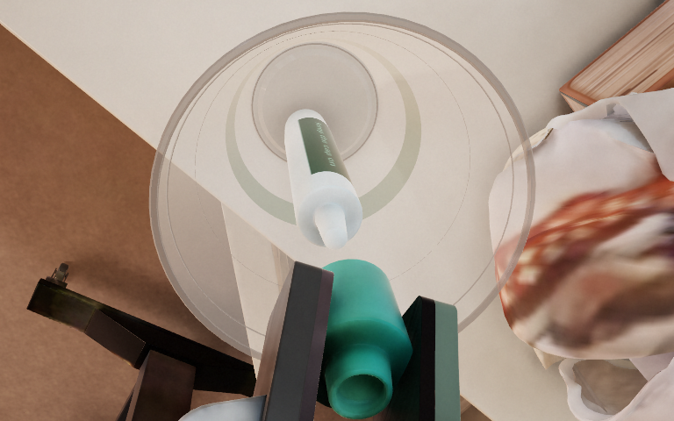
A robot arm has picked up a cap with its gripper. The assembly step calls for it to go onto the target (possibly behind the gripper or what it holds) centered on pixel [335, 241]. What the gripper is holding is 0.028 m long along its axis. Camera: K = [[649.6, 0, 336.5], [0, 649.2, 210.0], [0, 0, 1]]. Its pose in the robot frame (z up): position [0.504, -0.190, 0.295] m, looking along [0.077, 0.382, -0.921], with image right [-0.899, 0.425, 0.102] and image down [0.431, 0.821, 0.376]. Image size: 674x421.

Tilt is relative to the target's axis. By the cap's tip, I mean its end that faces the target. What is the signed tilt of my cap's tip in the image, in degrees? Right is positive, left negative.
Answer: 3°
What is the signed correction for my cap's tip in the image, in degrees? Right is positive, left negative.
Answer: -3°
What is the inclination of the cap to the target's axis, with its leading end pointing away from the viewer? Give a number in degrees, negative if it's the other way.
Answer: -3
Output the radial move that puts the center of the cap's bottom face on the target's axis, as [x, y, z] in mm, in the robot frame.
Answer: [0.3, 3.7, 0.0]
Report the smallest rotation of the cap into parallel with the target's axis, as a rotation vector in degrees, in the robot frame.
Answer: [3, -3, 0]
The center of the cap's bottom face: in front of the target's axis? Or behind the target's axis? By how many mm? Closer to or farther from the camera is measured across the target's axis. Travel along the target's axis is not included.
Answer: 3.7 mm in front
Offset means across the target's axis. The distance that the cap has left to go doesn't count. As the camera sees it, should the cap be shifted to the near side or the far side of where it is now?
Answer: the far side
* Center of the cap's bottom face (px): [346, 297]
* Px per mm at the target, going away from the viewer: 3.7
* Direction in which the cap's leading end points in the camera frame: [-0.07, -0.44, 0.90]
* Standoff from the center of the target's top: 33.2 mm
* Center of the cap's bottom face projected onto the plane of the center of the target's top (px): [330, 228]
